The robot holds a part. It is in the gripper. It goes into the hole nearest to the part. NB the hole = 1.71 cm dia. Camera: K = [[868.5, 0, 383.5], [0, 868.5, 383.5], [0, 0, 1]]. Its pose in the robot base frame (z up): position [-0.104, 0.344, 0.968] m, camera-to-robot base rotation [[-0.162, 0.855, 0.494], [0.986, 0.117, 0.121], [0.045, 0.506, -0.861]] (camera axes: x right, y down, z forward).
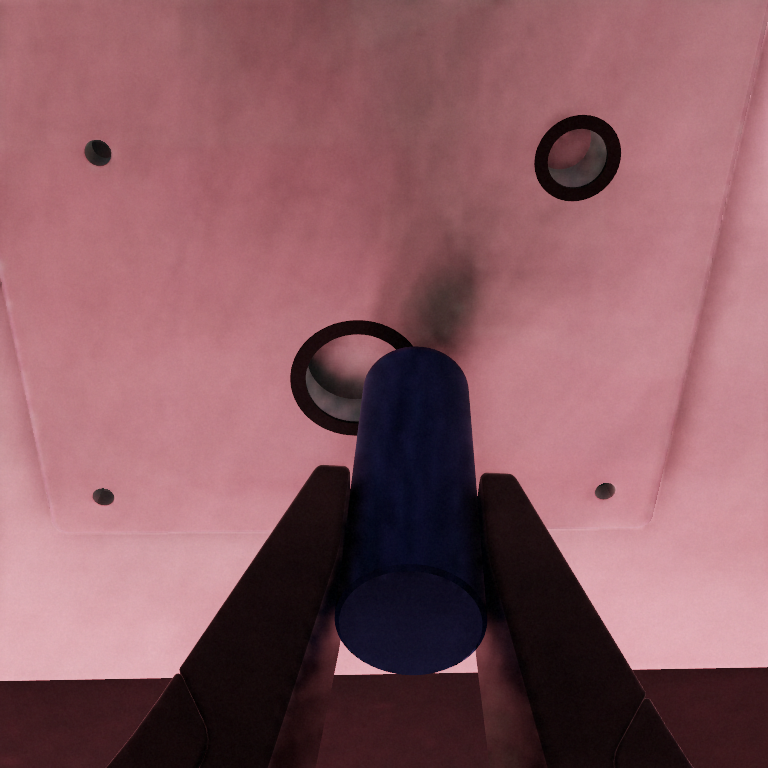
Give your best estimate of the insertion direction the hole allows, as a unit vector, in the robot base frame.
[0.00, 0.00, -1.00]

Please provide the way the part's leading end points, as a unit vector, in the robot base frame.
[-0.01, 0.09, -1.00]

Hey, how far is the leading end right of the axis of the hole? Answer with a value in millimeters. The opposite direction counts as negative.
9

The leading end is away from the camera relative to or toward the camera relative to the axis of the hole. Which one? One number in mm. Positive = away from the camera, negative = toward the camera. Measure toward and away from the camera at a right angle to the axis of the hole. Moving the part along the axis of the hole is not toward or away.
-2

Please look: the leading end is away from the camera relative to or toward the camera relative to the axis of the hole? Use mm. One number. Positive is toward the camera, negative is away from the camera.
2

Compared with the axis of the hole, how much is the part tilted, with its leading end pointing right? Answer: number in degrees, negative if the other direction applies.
5.1

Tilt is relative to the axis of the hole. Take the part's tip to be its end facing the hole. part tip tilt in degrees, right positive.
5.1

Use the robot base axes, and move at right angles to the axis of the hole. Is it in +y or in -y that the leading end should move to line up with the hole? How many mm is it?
8 mm -y
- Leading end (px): x=415, y=391
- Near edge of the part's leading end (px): x=412, y=344
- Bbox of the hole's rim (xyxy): [305, 334, 408, 423]
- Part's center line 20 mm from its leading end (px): x=414, y=466
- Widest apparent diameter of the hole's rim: 103 px
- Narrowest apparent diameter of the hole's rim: 89 px
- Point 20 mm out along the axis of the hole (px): x=359, y=448
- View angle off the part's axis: 30.8 degrees
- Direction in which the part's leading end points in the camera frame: [0.04, -0.50, 0.86]

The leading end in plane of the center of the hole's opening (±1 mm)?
No
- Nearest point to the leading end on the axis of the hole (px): x=358, y=410
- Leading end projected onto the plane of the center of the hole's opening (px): x=411, y=362
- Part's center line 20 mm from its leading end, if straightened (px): x=427, y=467
